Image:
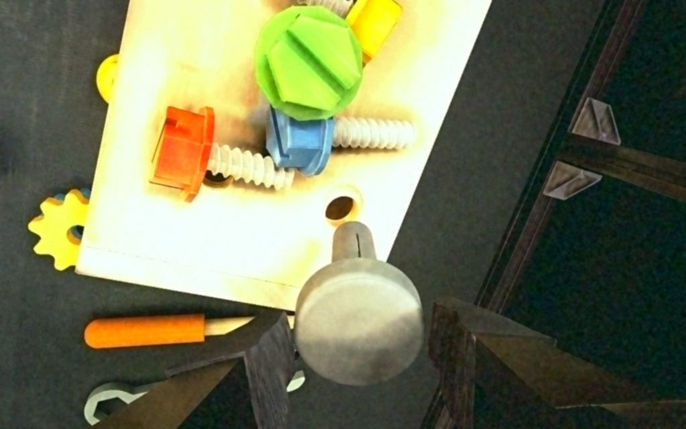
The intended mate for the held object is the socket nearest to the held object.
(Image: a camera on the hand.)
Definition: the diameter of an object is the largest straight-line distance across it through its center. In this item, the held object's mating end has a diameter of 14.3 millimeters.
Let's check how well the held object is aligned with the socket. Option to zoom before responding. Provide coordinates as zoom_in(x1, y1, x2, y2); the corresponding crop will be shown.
zoom_in(200, 150, 420, 370)
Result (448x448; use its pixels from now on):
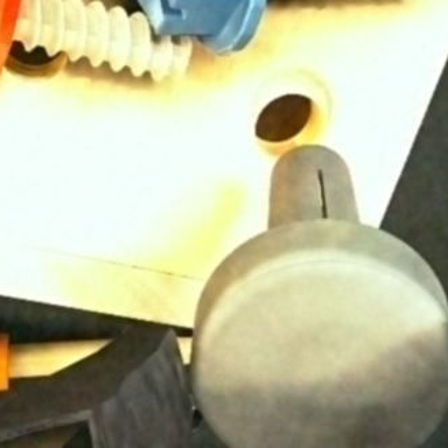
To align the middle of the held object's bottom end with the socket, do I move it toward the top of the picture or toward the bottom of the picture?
down
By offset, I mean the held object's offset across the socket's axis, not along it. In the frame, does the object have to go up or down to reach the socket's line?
It has to go down in the frame.
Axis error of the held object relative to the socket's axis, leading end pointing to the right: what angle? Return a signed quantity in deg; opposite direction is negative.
13
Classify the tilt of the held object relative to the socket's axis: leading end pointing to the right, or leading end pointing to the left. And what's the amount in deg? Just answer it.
right, 13°
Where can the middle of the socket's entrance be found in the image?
(290, 128)
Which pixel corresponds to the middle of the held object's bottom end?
(310, 180)
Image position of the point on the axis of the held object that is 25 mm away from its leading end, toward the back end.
(315, 252)
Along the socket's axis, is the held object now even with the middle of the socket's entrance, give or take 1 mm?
no
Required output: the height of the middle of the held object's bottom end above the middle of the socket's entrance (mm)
36.9 mm
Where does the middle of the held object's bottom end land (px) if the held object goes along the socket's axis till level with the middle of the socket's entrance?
(264, 109)
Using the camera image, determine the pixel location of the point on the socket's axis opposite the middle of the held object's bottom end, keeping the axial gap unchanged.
(340, 201)
